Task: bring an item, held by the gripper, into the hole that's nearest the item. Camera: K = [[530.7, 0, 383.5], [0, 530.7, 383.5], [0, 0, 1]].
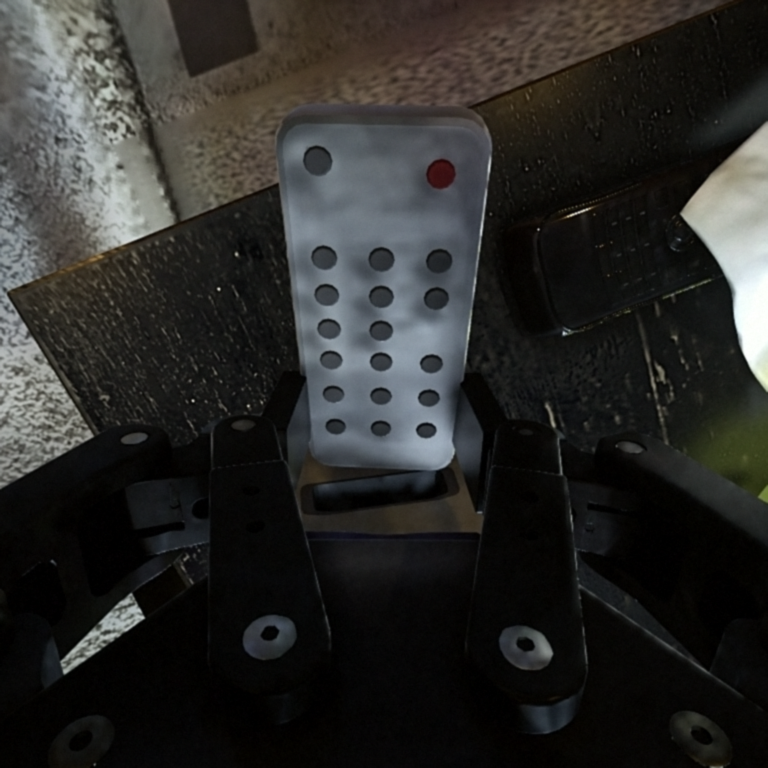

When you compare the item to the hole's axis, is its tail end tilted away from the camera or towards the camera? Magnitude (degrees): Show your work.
If it were straight, the item would be seen about 42° from end-on
It's seen about 44° from end-on
Its tail end leans 44 - 42 = 2° away from the camera, so its leading end points towards the camera
Answer: Away, 2 deg

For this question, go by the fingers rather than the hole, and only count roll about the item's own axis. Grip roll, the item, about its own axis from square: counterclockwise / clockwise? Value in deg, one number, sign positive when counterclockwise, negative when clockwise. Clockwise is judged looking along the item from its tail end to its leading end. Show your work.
Across its leading end, its midline runs from (321,456) to (442,461)
Square in the fingers, that would run from (320,459) to (442,459)
So it's rolled about 4° clockwise
Answer: -4

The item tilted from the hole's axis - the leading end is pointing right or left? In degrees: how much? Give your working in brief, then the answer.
Leading end at (381,459)
50 mm back along its center line: (382,323)
If it were straight, that would be at (381,326)
The difference has a component of 1.1 px right
At about 3.91 px/mm, that's 1.1 / 3.91 = 0.3 mm
Its tail end leans asin(0.3 / 50) = 0° that way
Answer: 0 deg

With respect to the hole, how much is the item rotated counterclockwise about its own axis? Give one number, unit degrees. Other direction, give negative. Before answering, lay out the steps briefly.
Across its leading end, its midline runs from (321,456) to (442,461)
Matched to the hole, that would run from (320,466) to (440,452)
So it's rolled about 13° clockwise
Answer: -13
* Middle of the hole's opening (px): (380,490)
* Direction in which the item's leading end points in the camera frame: [-0.01, 0.79, 0.62]
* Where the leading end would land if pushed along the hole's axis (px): (381,489)
